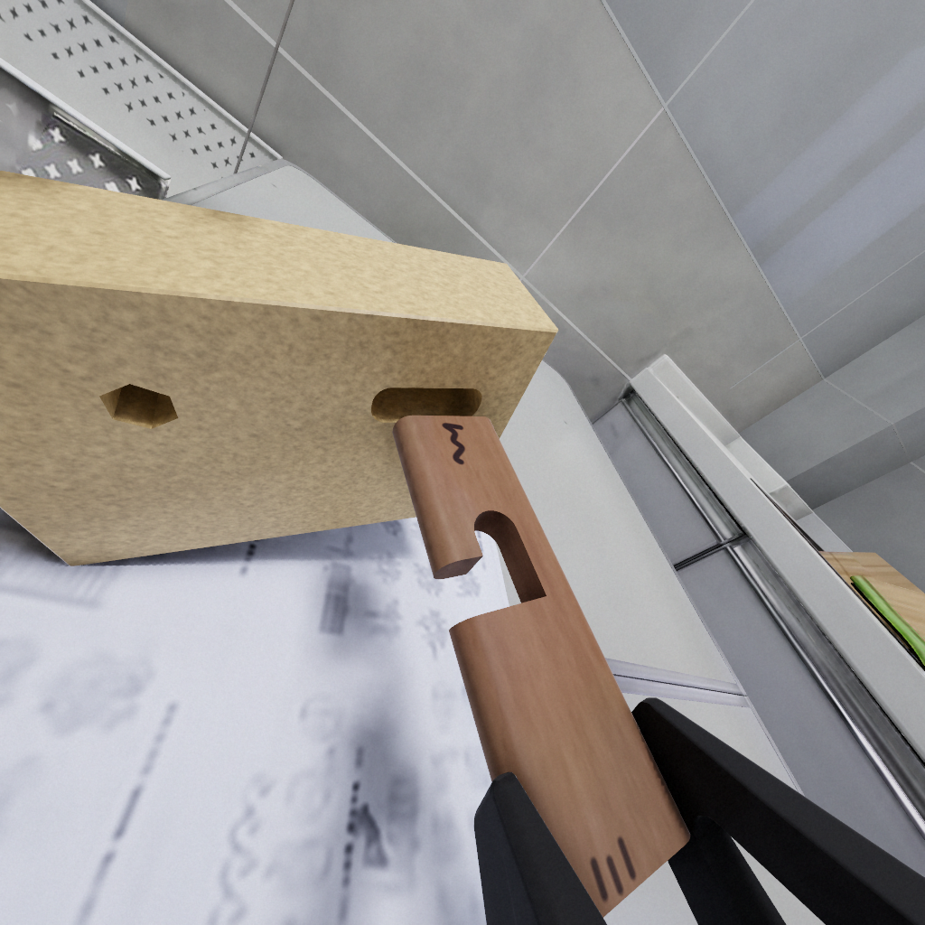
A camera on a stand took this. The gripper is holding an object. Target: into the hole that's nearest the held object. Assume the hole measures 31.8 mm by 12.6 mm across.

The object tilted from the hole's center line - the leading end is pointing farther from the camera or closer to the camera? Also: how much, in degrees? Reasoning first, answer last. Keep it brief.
If it were straight, the object would be seen about 51° from end-on
It's seen about 52° from end-on
Its rear end leans 52 - 51 = 1° farther from the camera, so its leading end points closer to the camera
Answer: closer, 1°
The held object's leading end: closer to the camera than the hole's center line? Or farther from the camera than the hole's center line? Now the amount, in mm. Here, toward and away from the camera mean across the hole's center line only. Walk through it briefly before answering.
Leading end at (444,428), hole at (429,405)
Gap along the axis ≈ 6.8 mm
Pushed straight in, it lands at (437,410)
Its miss has a component of 7.7 px farther from the camera
Scale that way ≈ 2.42 px/mm
Offset = 7.7 / 2.42 = 3.2 mm
Answer: farther, 3.2 mm
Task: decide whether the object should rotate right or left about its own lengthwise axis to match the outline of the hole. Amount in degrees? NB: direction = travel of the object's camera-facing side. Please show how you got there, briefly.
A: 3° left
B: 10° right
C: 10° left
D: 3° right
Across its leading end, its midline runs from (393,428) to (488,428)
Matched to the hole, that would run from (392,430) to (489,426)
So it's rolled about 3° right
Answer: A
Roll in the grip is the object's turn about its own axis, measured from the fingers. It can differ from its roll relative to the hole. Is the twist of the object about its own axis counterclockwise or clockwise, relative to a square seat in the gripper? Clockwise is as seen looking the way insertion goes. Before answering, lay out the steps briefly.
Across its leading end, its midline runs from (393,428) to (488,428)
Square in the fingers, that would run from (392,429) to (489,427)
So it's rolled about 2° clockwise
Answer: clockwise
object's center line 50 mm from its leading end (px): (514,610)
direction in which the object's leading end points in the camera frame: [-0.31, -0.79, 0.52]
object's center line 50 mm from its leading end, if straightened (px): (515,609)
